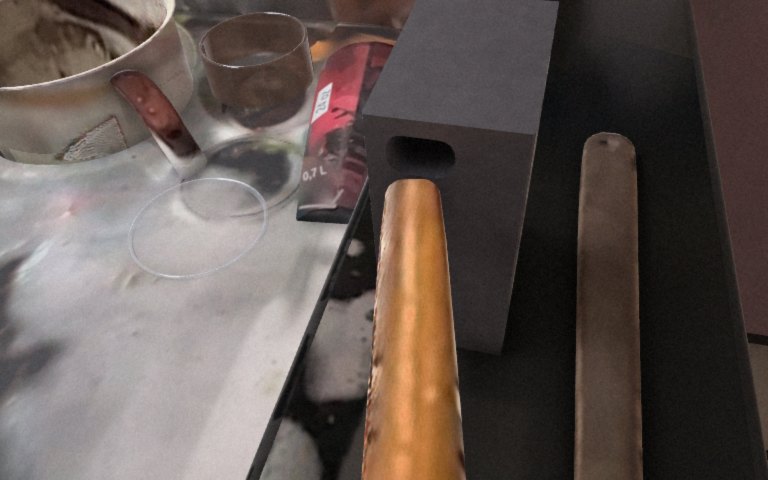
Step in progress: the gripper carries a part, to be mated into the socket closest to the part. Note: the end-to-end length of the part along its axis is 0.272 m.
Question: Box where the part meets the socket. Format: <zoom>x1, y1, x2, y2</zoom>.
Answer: <zoom>200, 120, 530, 450</zoom>
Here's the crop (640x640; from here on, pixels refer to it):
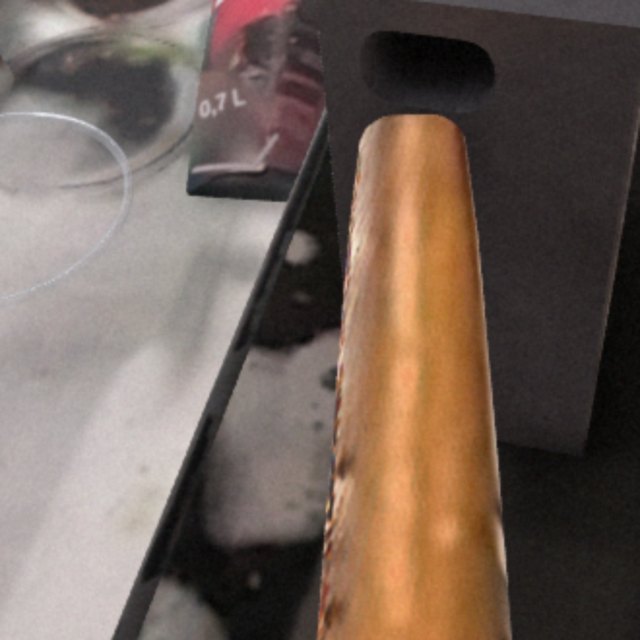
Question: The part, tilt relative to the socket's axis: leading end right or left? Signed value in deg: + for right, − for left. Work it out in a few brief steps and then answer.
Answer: Leading end at [412, 139]
30 mm back along its center line: [414, 384]
If it were straight, that would be at [332, 368]
The difference has a component of 82.7 px right
At about 11.45 px/mm, that's 82.7 / 11.45 = 7.2 mm
Its rear end leans asin(7.2 / 30) = 14° that way, so its leading end points left
Answer: -14
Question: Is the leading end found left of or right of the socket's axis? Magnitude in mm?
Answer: right, 0.9 mm
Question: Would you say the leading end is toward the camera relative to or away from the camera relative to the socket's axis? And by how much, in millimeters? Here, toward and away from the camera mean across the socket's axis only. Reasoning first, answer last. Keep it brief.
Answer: Leading end at [412, 139], socket at [426, 73]
Gap along the axis ≈ 7.1 mm
Pushed straight in, it lands at [428, 95]
Its miss has a component of 20.2 px away from the camera
Scale that way ≈ 7.03 px/mm
Offset = 20.2 / 7.03 = 2.9 mm
Answer: away, 2.9 mm
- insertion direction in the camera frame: [0.26, -0.72, 0.64]
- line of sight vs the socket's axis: 42°
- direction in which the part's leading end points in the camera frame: [0.03, -0.77, 0.64]
